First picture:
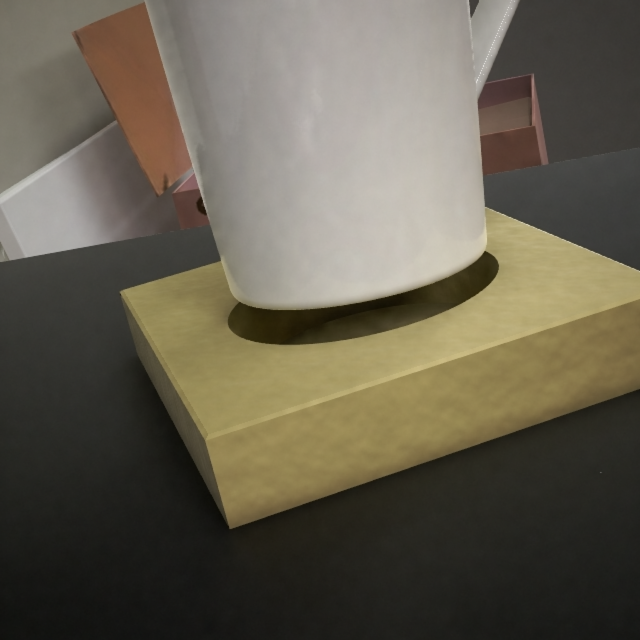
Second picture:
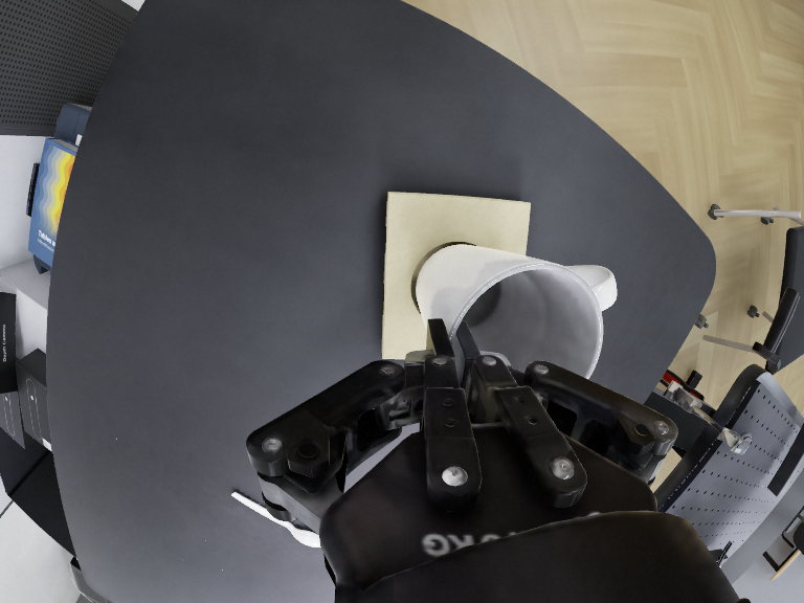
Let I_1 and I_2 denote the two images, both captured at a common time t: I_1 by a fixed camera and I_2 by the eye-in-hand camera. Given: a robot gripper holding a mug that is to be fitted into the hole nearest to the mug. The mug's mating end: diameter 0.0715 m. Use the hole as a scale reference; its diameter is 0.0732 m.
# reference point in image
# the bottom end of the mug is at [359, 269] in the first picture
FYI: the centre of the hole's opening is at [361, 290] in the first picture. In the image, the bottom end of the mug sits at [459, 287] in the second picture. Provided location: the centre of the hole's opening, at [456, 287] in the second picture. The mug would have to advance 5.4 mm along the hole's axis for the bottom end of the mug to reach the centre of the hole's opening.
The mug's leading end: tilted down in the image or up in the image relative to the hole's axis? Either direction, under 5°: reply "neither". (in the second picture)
neither
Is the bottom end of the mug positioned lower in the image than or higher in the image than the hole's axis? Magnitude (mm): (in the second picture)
Higher, 0.8 mm
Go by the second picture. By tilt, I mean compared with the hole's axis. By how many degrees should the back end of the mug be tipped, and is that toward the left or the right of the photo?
2.3°, toward the left.
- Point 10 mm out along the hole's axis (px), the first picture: [354, 254]
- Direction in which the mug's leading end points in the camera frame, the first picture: [0.19, 0.94, 0.27]
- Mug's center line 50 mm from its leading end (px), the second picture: [479, 306]
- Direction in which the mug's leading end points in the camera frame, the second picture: [-0.11, -0.27, 0.96]
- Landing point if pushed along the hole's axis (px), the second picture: [457, 286]
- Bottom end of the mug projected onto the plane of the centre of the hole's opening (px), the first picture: [363, 288]
